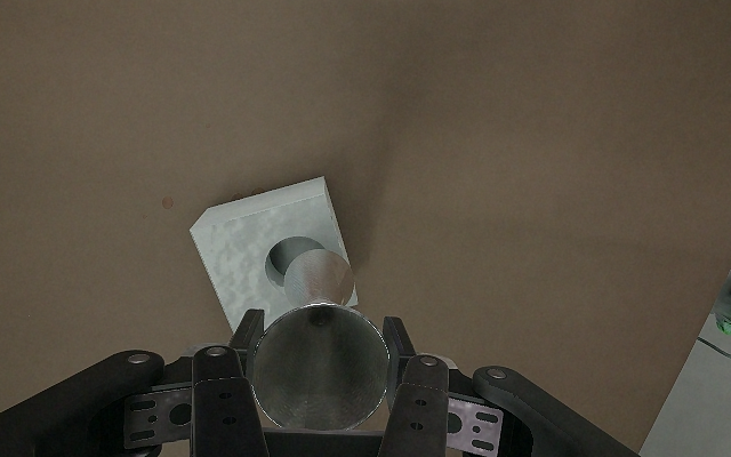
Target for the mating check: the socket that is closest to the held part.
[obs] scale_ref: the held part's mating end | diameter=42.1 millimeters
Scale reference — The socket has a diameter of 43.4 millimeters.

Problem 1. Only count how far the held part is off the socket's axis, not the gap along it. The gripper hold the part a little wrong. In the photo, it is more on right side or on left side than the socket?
Right side
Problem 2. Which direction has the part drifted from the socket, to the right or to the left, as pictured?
It has drifted to the right.
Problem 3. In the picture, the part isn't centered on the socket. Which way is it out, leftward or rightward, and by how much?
Rightward, 13.3 mm
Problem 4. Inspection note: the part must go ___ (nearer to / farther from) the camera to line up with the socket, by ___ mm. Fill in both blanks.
Farther from, 1.5 mm
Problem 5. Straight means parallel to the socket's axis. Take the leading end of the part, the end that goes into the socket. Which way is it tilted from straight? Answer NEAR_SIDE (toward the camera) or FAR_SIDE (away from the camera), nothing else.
FAR_SIDE
